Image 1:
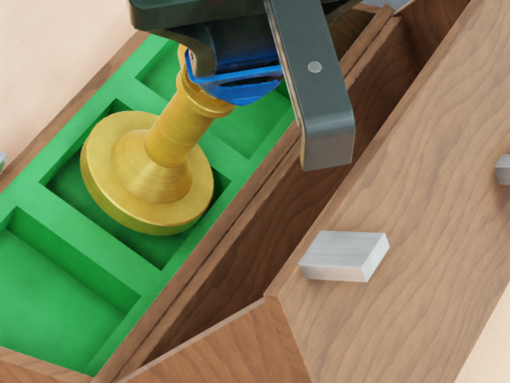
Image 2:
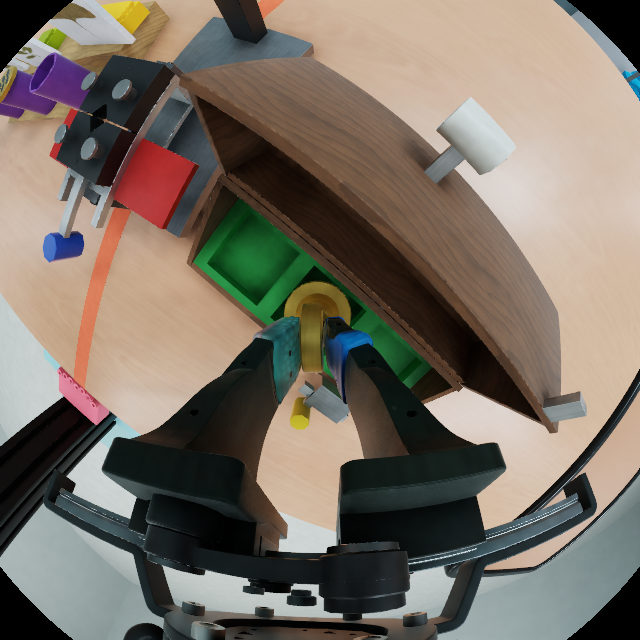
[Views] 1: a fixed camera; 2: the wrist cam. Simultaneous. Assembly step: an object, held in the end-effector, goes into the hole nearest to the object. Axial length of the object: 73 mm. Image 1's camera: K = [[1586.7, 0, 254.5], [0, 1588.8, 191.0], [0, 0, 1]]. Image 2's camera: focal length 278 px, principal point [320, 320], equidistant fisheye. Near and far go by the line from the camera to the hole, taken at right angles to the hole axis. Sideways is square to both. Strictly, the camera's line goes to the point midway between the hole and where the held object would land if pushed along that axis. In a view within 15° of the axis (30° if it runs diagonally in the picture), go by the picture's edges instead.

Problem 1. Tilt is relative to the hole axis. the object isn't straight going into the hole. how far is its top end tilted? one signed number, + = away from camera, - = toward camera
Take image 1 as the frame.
+2.3°

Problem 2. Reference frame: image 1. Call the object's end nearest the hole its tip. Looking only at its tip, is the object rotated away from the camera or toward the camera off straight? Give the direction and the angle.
Toward the camera, 2.3°

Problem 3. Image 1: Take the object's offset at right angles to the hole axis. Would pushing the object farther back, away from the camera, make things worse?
Yes

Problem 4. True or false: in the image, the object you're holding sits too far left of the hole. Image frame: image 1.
False

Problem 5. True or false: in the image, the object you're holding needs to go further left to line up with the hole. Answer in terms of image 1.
True

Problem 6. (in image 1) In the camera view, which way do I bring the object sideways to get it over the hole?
To the left

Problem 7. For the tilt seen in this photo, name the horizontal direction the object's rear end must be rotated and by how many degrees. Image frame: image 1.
Left, 4.4°

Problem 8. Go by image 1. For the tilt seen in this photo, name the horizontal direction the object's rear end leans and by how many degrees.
Right, 4.4°

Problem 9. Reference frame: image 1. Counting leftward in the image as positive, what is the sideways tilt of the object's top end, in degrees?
-4.4°
